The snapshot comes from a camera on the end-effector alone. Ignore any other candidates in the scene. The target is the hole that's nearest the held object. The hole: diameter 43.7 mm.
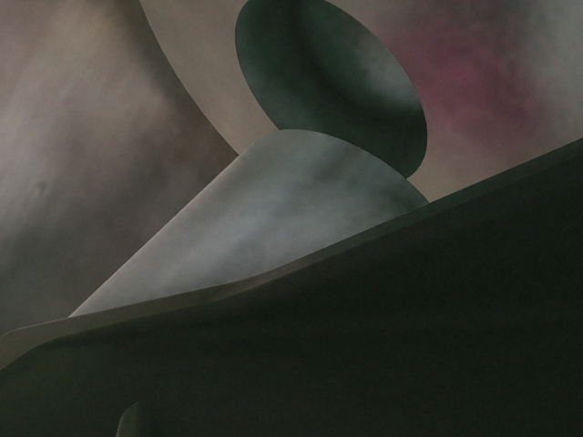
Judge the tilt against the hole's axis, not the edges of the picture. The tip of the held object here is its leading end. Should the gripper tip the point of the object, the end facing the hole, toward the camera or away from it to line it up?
Toward the camera

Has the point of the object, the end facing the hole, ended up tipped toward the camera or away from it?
Away from it

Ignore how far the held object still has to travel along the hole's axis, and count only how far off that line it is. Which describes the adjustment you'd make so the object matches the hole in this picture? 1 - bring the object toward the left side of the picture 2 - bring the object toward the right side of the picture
1

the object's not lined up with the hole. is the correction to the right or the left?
to the left
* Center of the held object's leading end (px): x=343, y=231
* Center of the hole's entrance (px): x=323, y=99
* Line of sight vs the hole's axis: 57°
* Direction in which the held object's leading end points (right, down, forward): [0.57, -0.65, 0.50]
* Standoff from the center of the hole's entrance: 19 mm
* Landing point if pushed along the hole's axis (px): x=401, y=159
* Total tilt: 10°
